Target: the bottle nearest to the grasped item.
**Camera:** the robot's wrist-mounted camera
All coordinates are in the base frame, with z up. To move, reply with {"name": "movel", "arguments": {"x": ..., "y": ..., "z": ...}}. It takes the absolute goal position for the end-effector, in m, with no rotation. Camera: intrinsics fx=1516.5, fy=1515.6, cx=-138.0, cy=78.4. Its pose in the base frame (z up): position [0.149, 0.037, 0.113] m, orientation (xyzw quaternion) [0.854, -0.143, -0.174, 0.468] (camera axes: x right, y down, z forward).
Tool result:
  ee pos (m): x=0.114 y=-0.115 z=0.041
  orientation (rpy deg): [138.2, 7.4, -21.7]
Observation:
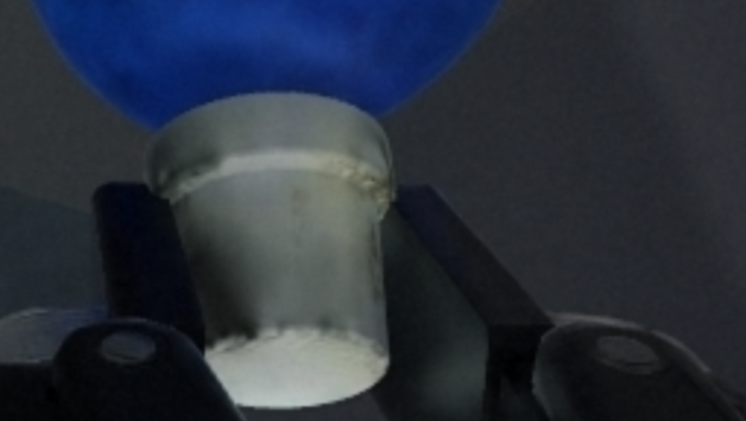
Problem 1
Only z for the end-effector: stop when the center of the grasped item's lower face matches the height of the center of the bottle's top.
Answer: {"name": "movel", "arguments": {"x": 0.114, "y": -0.115, "z": 0.037}}
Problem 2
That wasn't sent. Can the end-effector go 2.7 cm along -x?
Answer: {"name": "movel", "arguments": {"x": 0.087, "y": -0.115, "z": 0.041}}
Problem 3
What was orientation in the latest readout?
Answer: [138.2, 7.4, -21.7]
